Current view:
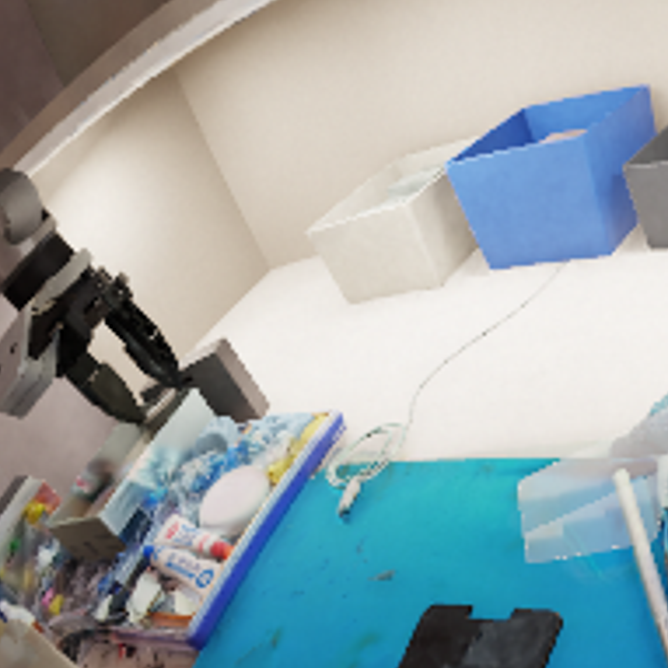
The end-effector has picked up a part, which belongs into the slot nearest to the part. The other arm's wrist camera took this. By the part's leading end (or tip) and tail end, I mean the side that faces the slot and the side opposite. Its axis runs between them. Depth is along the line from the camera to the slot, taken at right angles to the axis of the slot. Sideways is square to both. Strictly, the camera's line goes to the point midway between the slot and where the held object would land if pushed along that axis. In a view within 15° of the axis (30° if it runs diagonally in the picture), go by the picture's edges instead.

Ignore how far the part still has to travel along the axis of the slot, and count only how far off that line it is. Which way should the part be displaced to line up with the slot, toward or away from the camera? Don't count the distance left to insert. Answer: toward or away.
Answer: away
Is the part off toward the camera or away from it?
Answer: toward
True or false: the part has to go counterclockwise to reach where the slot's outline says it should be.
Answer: False.
